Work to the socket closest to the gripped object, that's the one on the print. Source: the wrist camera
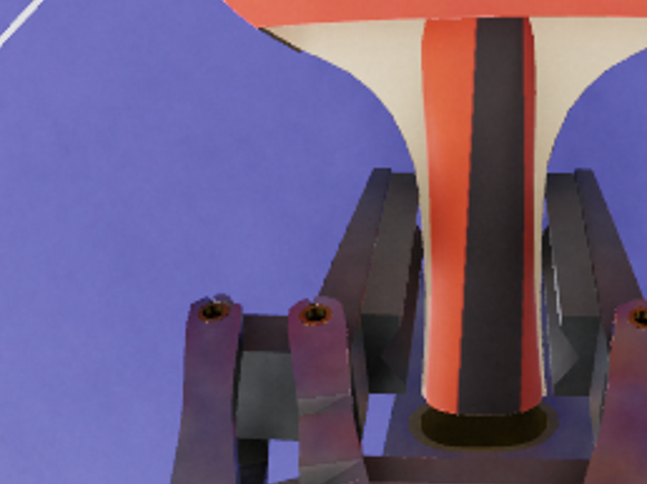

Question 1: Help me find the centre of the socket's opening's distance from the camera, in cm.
22.3 cm

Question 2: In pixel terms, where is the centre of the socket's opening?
(483, 421)

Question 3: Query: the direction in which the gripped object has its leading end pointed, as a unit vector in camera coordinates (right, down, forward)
[0.05, 0.89, 0.46]

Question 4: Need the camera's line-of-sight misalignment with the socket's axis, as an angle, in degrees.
56

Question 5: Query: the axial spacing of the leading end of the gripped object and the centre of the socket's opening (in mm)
10

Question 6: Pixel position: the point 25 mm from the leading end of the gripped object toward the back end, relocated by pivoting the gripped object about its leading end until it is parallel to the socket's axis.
(481, 310)

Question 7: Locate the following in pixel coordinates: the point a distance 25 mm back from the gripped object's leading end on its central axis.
(483, 315)

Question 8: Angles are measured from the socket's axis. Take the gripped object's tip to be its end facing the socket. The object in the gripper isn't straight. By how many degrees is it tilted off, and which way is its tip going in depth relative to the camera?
6°, tip away from the camera

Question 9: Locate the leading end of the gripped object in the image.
(483, 390)
